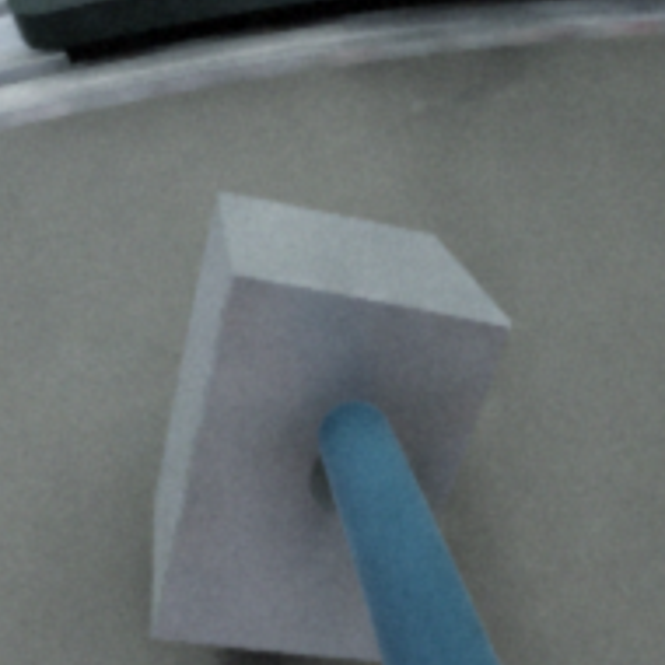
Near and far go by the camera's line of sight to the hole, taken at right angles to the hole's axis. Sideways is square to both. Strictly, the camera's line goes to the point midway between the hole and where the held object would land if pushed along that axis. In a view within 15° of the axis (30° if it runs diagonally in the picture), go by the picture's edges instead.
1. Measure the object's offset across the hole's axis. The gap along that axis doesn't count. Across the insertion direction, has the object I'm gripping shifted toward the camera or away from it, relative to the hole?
It has shifted toward the camera.
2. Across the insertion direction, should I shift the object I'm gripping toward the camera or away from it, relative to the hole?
I should shift it away from the camera.
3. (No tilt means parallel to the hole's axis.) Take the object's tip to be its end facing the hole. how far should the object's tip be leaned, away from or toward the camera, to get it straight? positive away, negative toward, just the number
-4°
